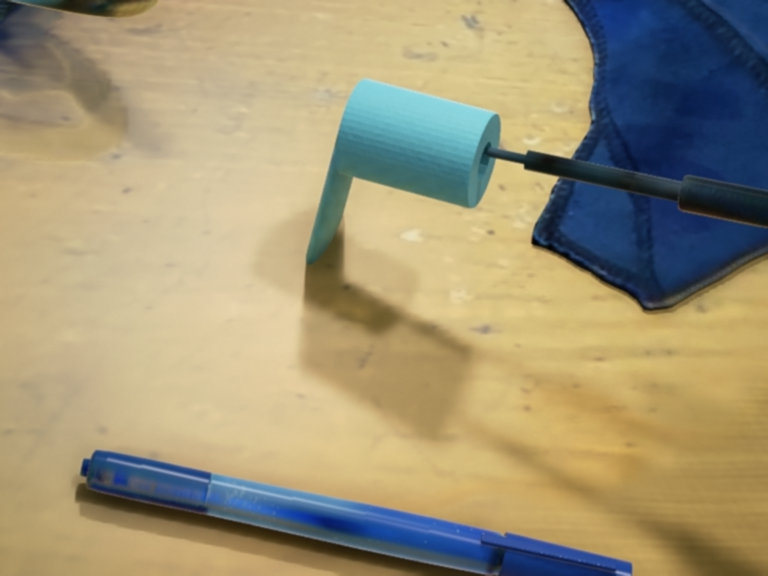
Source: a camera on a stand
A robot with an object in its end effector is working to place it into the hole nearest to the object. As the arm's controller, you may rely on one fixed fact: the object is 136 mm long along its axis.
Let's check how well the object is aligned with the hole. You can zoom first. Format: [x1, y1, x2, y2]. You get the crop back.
[410, 80, 590, 260]
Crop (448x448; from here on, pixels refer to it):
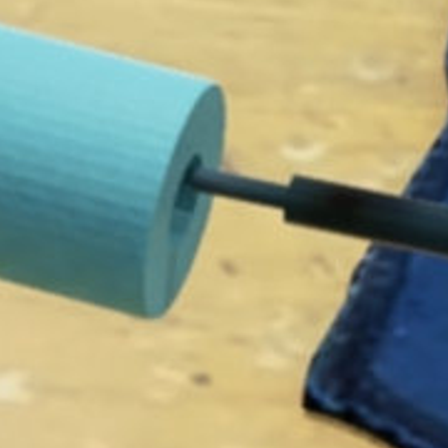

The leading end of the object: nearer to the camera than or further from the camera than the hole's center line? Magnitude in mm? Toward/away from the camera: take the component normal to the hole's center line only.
Nearer, 4.9 mm

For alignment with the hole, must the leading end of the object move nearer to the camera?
No

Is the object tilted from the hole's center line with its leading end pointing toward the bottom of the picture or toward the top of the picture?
Down
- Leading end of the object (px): [196, 179]
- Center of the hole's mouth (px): [185, 201]
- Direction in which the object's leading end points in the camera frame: [-0.95, -0.20, 0.25]
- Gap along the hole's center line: 1.5 mm
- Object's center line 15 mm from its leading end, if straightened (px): [348, 219]
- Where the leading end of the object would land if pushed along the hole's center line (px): [180, 175]
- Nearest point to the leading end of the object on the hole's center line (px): [200, 205]
